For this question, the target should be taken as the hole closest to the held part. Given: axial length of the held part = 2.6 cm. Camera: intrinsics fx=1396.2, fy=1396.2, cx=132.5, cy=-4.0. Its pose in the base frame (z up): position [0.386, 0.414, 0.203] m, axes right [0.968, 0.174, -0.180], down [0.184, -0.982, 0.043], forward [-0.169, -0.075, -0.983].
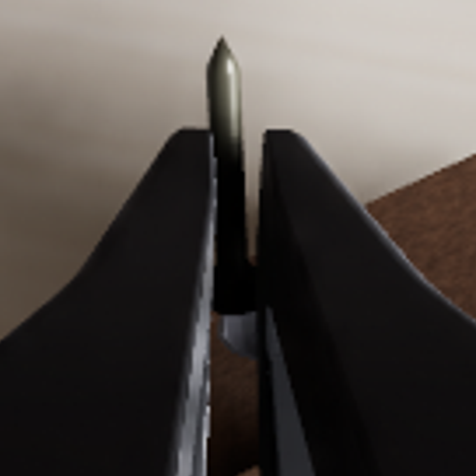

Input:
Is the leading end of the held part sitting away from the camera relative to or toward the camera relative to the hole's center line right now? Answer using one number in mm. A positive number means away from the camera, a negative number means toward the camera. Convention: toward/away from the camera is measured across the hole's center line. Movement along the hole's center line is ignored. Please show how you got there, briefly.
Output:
Leading end at (233, 292), hole at (272, 322)
Gap along the axis ≈ 7.0 mm
Pushed straight in, it lands at (246, 354)
Its miss has a component of 26.7 px toward the camera
Scale that way ≈ 7.54 px/mm
Offset = 26.7 / 7.54 = 3.5 mm
=> -3.5

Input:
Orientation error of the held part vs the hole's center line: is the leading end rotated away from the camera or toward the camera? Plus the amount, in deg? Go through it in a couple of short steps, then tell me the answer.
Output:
Leading end at (233, 292)
20 mm back along its center line: (224, 96)
If it were straight, that would be at (192, 96)
The difference has a component of 3.9 px toward the camera
At about 6.48 px/mm, that's 3.9 / 6.48 = 0.6 mm
Its back end leans asin(0.6 / 20) = 2° that way, so its leading end points away from the camera
=> Away, 2°

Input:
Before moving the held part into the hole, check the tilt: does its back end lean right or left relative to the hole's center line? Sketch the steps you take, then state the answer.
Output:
Leading end at (233, 292)
20 mm back along its center line: (224, 96)
If it were straight, that would be at (192, 96)
The difference has a component of 31.5 px right
At about 12.58 px/mm, that's 31.5 / 12.58 = 2.5 mm
Its back end leans asin(2.5 / 20) = 7° that way, so its leading end points left
=> Right

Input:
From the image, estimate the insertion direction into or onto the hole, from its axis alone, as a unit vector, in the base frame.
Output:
[0.28, -0.86, -0.43]

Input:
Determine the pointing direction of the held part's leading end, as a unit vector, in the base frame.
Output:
[0.15, -0.89, -0.44]

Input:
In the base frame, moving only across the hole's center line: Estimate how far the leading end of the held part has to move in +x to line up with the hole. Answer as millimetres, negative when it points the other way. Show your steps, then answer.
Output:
Move right ≈ 2.8 mm, along [0.92, 0.37, -0.15]
Move away from the camera ≈ 3.5 mm, along [-0.28, 0.36, -0.89]
x: 2.8 × 0.92 + 3.5 × -0.28 = 1.6 mm
=> 1.6

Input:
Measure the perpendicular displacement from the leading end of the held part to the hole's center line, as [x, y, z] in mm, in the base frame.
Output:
[1.6, 2.3, -3.6]

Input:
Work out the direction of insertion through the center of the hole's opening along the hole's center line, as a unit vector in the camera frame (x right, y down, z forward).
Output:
[0.20, 0.88, 0.44]

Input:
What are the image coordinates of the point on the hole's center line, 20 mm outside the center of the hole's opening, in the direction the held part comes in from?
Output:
(235, 138)

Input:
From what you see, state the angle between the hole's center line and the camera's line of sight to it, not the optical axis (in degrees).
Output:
50°

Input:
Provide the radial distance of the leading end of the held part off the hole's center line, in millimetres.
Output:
4.5 mm
